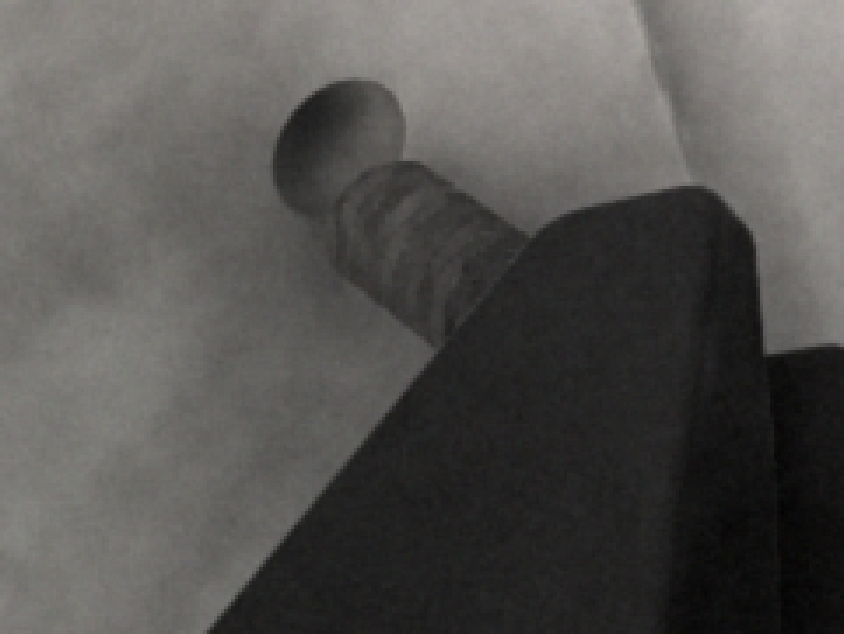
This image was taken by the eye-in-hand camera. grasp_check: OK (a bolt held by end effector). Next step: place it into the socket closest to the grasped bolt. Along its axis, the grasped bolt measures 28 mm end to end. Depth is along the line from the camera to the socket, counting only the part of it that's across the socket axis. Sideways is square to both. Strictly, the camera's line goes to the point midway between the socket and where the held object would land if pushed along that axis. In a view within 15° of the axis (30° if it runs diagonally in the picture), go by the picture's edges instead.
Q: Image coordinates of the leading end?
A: x=383, y=219
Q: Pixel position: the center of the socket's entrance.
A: x=342, y=149
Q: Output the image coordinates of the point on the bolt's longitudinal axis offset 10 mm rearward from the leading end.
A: x=475, y=287
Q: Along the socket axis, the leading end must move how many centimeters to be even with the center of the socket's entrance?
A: 0.3 cm
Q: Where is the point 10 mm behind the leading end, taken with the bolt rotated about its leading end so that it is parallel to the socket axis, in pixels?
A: x=469, y=292
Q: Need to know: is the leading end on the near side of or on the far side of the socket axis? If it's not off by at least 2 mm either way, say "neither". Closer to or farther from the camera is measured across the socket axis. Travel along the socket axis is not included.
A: Far side
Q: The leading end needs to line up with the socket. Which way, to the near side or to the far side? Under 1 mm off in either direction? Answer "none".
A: Near side
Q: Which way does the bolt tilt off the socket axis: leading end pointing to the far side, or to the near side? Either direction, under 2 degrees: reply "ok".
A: ok
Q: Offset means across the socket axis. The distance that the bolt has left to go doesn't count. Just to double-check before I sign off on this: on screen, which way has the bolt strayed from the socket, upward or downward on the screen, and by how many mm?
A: Downward, 2 mm
